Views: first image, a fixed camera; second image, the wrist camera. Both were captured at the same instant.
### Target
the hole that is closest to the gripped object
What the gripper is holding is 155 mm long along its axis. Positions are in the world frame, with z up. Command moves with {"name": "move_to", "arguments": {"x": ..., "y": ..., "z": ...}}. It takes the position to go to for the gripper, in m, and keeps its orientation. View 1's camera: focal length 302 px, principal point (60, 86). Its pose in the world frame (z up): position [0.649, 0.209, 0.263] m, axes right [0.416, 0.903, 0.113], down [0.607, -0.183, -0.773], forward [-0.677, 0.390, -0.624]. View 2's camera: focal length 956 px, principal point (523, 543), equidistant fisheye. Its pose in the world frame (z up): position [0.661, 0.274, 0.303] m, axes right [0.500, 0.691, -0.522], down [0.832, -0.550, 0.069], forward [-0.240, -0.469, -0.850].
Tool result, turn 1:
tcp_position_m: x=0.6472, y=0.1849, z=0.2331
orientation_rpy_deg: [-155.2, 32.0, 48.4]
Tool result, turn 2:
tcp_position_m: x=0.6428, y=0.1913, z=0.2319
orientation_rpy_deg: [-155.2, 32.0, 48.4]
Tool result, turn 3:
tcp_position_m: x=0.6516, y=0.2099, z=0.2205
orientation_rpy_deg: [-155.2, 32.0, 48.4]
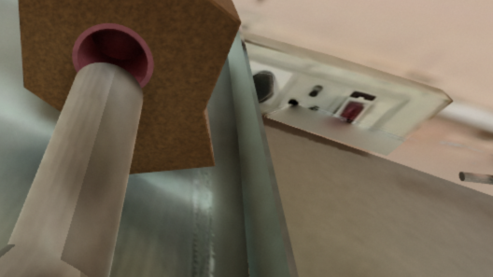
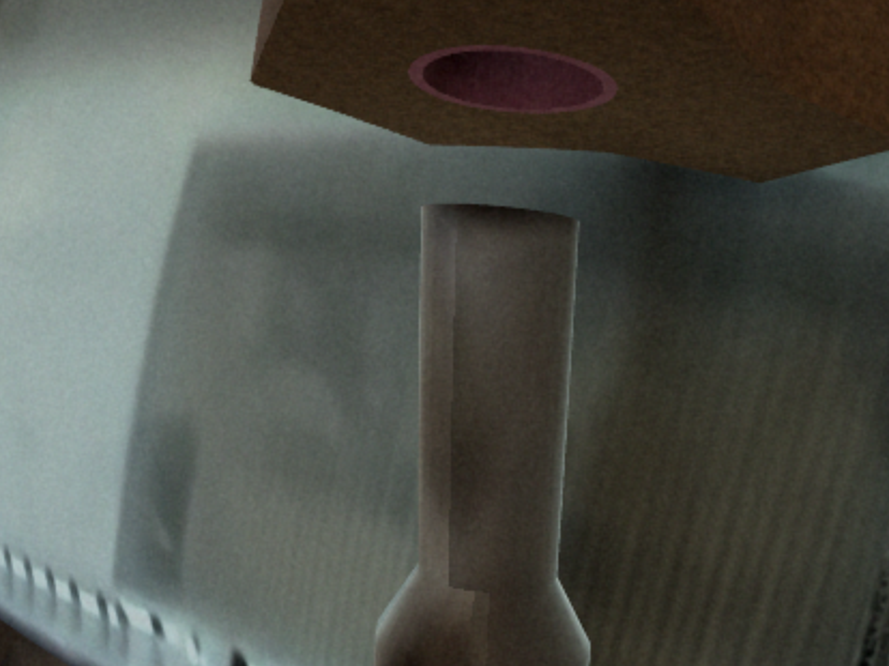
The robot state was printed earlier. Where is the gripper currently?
x=0.6516, y=0.2099, z=0.2205
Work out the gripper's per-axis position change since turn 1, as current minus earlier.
x=0.0044, y=0.0250, z=-0.0126
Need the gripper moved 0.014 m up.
{"name": "move_to", "arguments": {"x": 0.6516, "y": 0.2099, "z": 0.2345}}
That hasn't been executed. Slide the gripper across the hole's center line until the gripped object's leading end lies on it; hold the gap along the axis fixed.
{"name": "move_to", "arguments": {"x": 0.6509, "y": 0.2091, "z": 0.2189}}
